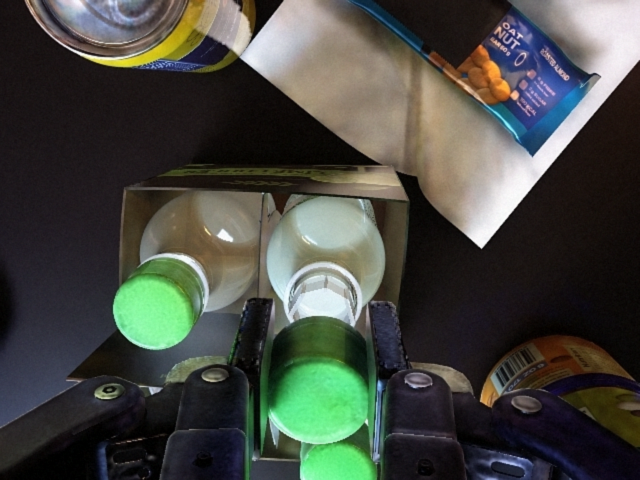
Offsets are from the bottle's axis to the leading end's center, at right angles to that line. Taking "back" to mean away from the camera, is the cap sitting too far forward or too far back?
too far forward
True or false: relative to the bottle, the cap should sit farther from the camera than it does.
True
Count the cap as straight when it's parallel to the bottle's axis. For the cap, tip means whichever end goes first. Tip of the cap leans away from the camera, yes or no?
No
